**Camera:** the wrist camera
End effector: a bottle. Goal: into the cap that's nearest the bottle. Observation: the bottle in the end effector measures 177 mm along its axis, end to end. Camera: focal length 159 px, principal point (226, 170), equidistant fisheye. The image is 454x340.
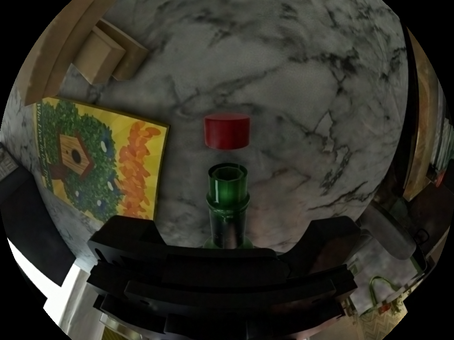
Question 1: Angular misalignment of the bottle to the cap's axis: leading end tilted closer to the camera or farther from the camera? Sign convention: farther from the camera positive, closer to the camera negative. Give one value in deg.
1
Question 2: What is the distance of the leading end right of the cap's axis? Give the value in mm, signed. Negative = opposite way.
-0.1
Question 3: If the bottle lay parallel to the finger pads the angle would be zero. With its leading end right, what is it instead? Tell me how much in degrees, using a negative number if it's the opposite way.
-1
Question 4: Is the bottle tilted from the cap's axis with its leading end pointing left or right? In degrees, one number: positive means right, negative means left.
0
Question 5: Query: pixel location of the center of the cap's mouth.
(227, 141)
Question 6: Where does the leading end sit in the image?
(227, 171)
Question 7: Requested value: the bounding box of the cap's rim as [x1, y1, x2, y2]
[206, 135, 249, 149]
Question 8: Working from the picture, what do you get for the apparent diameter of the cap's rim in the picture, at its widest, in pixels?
43 px
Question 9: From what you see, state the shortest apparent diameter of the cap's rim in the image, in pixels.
14 px
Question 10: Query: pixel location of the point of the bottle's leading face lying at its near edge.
(228, 181)
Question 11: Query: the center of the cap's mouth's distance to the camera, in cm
8.4 cm
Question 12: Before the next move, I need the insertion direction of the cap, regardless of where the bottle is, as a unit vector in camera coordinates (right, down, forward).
[-0.01, -0.88, -0.48]
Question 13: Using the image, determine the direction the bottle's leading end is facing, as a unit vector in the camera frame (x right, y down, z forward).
[-0.01, -0.88, -0.47]
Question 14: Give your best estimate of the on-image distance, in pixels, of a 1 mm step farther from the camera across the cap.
0.6
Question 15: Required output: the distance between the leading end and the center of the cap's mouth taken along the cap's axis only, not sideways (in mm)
17.0 mm
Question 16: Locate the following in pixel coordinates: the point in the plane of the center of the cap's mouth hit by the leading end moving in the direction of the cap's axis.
(227, 142)
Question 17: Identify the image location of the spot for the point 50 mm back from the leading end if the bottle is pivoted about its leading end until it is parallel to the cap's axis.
(228, 229)
